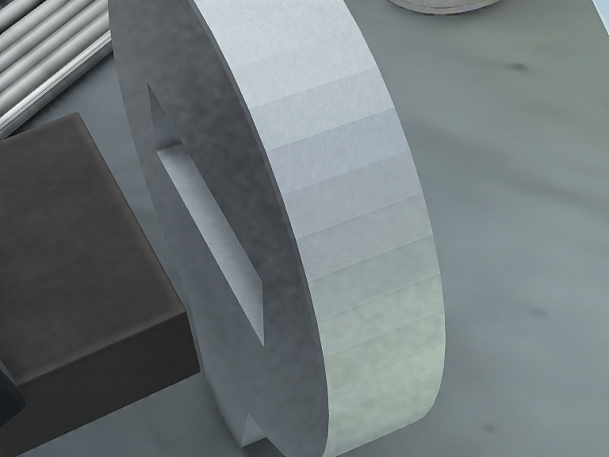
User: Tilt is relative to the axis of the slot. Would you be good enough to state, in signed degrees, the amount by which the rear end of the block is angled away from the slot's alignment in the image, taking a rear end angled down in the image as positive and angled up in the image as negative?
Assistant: +3°
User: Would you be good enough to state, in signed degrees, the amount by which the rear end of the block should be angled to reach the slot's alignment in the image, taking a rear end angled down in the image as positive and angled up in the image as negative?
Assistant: -3°
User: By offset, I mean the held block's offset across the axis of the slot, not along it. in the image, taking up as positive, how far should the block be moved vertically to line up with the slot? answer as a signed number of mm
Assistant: +1 mm
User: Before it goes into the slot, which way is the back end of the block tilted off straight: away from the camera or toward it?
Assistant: The back end is tilted 2° away from the camera.
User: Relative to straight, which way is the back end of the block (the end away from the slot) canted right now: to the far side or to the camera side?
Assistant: Far side
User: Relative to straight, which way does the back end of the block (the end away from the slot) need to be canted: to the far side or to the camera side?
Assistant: Camera side
